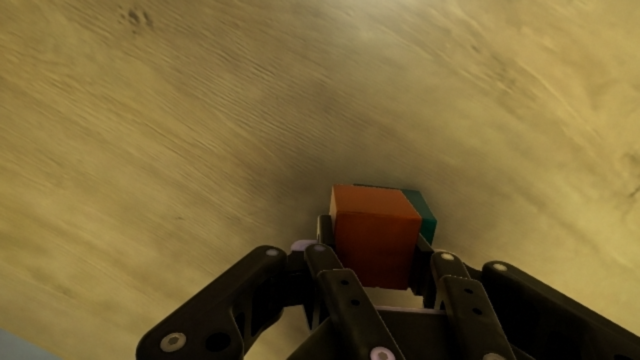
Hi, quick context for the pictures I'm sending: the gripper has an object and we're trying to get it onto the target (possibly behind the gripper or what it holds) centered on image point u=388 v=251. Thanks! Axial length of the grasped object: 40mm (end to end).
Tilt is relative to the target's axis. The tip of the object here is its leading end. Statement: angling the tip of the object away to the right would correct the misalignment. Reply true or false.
true

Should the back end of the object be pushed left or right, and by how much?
Left, 5.4°

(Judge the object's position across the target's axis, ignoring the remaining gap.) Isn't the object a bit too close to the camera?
Yes

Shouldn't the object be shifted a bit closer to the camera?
No

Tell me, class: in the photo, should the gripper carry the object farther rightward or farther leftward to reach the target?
It should carry it farther rightward.
